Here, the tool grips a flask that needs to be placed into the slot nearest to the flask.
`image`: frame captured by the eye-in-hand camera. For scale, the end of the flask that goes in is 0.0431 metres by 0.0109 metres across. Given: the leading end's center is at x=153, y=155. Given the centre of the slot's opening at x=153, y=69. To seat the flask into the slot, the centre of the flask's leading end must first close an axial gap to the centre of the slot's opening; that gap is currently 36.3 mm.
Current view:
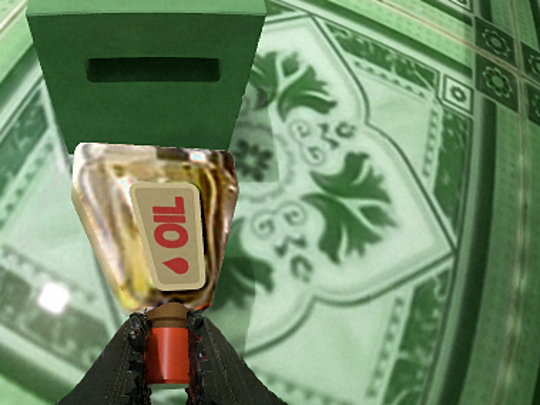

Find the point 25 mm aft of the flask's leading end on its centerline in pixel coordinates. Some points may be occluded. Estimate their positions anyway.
x=162, y=239
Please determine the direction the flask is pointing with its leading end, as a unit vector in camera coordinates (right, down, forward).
[-0.11, -0.83, 0.55]
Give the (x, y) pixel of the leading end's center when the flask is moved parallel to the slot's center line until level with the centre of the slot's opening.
x=153, y=53
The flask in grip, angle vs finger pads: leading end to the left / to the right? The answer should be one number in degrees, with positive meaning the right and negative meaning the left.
-5.7
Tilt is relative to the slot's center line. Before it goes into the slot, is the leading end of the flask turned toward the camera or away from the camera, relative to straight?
away
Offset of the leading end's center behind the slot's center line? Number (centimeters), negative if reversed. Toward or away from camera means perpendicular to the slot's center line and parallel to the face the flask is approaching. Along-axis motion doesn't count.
-0.8
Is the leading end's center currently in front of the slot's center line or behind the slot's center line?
in front
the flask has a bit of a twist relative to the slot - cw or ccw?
cw
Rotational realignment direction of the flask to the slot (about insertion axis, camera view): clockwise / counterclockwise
counterclockwise
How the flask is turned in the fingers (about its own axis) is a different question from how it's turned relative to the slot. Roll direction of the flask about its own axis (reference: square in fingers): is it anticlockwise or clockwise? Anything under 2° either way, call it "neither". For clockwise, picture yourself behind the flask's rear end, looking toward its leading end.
clockwise
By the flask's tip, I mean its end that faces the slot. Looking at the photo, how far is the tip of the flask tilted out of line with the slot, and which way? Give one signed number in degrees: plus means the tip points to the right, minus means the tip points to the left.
-4.0°
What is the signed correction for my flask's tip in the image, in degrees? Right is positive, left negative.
4.0°
